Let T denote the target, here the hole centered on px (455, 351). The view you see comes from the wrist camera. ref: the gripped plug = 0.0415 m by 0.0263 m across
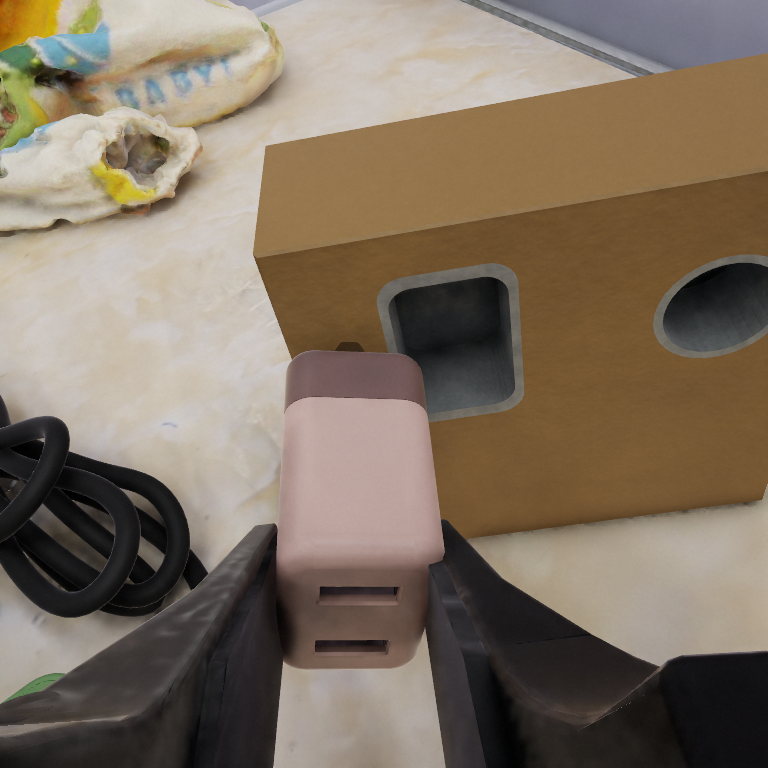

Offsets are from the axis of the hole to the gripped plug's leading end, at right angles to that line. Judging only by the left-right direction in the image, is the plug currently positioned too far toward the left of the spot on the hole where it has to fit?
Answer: Yes
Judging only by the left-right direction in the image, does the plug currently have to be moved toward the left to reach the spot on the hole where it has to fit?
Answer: No
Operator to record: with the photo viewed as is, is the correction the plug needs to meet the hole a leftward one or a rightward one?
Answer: Rightward
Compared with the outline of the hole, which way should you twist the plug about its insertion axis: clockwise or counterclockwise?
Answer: Twist it counterclockwise.
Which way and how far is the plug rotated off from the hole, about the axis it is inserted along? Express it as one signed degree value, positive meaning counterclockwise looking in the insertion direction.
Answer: -15.6°
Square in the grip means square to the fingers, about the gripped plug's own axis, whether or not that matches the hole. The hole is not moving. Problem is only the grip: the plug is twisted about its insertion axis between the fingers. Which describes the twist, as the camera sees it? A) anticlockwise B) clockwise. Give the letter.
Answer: B
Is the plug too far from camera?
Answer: No
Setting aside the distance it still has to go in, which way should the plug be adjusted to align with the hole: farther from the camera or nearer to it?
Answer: Farther
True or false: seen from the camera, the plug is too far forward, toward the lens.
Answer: True
